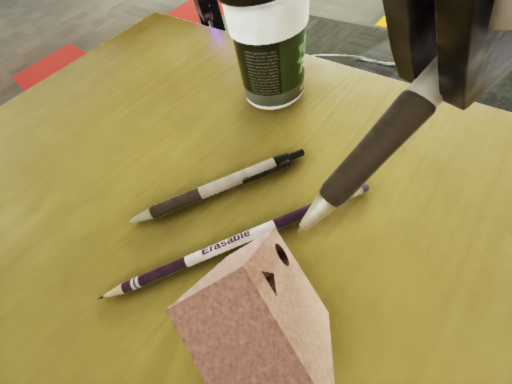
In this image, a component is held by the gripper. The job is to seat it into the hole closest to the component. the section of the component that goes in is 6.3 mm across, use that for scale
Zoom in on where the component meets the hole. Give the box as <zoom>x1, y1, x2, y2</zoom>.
<zoom>230, 160, 370, 300</zoom>
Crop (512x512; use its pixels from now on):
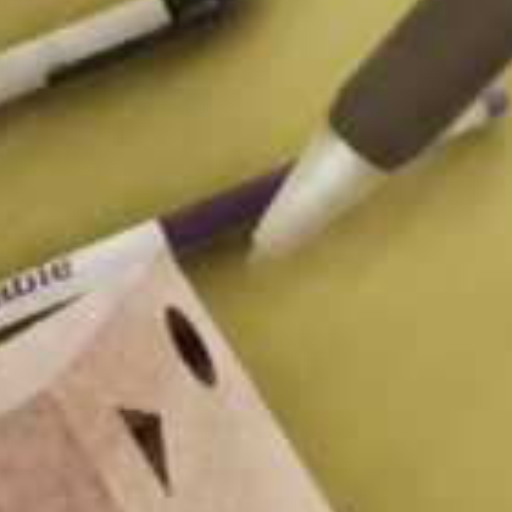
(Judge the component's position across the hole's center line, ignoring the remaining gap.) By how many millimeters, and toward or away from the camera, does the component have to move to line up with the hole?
4.3 mm toward the camera.
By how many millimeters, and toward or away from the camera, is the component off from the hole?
4.3 mm away from the camera.
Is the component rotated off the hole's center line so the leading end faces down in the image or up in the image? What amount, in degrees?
Down, 15°
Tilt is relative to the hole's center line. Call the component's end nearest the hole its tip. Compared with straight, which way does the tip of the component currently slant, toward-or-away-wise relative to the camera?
Away from the camera
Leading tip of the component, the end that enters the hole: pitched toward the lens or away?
Away
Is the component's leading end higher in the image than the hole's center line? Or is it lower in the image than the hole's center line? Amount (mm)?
Higher, 4.2 mm
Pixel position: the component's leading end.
(249, 264)
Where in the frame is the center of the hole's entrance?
(191, 345)
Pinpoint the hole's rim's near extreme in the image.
(179, 353)
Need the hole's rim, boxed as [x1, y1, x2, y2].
[165, 305, 216, 388]
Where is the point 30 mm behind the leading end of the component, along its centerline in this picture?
(443, 49)
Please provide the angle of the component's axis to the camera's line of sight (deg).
61°
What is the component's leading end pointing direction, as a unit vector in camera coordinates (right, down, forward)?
[-0.50, 0.73, 0.46]
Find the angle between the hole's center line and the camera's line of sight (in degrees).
73°
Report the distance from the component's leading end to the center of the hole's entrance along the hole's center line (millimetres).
8.8 mm
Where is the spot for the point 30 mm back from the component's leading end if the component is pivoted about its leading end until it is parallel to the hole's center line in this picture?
(510, 115)
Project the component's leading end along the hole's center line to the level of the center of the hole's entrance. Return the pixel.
(181, 304)
